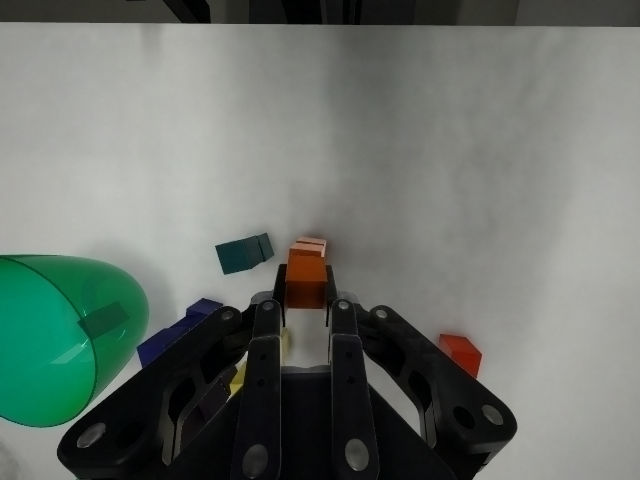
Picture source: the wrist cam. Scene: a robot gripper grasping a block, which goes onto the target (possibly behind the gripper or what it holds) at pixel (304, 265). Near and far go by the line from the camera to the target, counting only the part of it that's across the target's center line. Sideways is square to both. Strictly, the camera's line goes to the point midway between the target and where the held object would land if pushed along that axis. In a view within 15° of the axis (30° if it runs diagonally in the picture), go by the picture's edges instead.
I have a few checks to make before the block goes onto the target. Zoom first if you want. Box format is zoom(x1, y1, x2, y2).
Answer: zoom(260, 210, 360, 310)
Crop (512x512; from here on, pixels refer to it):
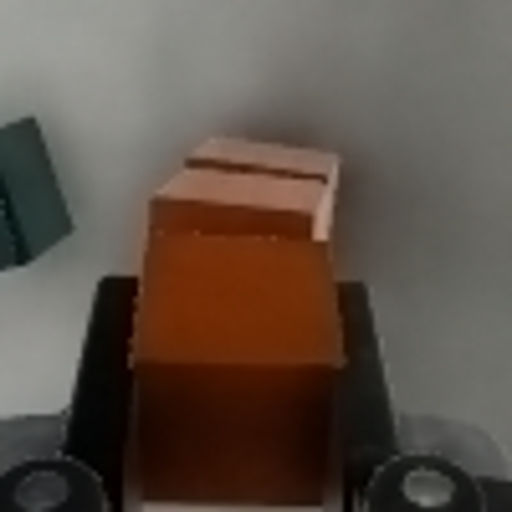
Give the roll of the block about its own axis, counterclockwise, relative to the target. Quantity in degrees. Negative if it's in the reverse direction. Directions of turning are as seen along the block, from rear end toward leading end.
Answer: -1
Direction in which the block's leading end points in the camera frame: [-0.05, -0.53, 0.85]
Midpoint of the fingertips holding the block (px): (233, 330)
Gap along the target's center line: 9.4 mm
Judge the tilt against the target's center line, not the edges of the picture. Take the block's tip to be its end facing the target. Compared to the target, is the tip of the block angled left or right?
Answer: Left.
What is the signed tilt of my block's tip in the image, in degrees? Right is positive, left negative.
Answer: -19°
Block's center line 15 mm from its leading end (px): (233, 379)
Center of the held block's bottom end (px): (234, 305)
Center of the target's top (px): (226, 286)
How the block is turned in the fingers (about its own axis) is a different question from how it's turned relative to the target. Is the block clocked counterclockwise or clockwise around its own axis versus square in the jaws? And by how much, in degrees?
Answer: 2 degrees clockwise
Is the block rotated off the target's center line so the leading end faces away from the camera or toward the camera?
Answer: Toward
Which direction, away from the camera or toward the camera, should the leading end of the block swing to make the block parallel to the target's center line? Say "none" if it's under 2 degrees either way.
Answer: Away
